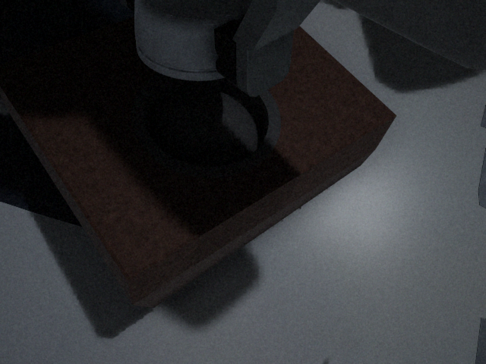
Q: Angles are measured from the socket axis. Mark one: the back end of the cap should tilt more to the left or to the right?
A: right
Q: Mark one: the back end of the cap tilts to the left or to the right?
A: left
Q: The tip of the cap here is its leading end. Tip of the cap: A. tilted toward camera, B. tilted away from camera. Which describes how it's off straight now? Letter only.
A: A
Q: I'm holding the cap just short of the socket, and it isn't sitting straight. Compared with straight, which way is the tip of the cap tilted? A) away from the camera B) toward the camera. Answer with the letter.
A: B
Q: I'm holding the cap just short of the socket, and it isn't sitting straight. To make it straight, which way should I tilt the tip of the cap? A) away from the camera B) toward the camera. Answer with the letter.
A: A
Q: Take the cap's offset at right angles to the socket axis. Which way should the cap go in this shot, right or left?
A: It should go right.
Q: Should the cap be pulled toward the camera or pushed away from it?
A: pulled
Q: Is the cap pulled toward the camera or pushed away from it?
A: pushed
